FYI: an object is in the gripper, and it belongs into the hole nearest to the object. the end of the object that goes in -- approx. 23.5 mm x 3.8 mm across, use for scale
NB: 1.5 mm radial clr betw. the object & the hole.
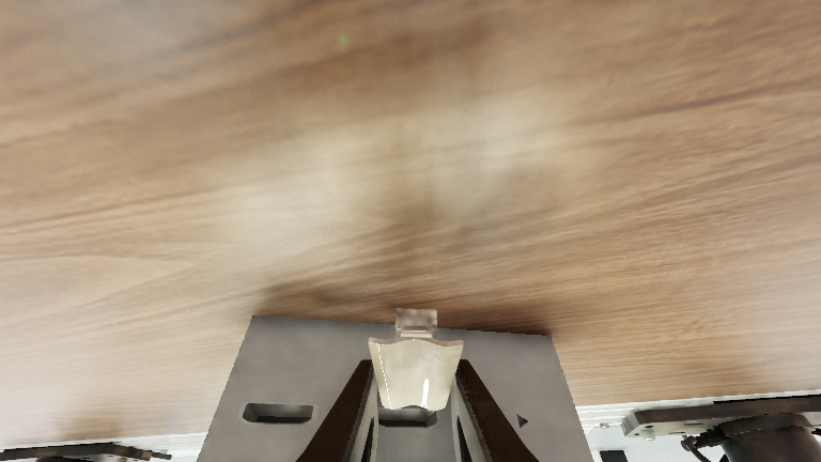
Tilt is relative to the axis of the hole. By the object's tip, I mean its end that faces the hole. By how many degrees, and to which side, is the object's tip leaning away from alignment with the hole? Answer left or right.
9.4 degrees, right
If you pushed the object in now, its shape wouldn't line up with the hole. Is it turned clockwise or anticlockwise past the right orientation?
It's turned clockwise past it.
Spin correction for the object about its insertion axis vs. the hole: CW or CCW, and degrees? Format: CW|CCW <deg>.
CCW 2.3
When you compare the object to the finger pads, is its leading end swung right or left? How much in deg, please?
0.0°
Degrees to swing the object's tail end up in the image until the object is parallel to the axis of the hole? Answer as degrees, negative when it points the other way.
-1.1
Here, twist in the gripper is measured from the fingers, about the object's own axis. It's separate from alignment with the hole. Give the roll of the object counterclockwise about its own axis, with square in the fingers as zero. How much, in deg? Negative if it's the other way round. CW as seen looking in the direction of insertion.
-2.0
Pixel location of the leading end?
(413, 405)
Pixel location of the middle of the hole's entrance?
(406, 417)
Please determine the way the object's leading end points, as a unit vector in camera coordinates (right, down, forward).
[0.00, 0.71, 0.71]
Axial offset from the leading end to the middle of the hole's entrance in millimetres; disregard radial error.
Unclear from nearly end-on: about 15 to 31 mm. A side view would help.
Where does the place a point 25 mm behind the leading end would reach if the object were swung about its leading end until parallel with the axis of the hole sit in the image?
(427, 384)
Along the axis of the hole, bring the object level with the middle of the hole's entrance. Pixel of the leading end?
(405, 417)
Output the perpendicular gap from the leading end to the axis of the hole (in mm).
0.2
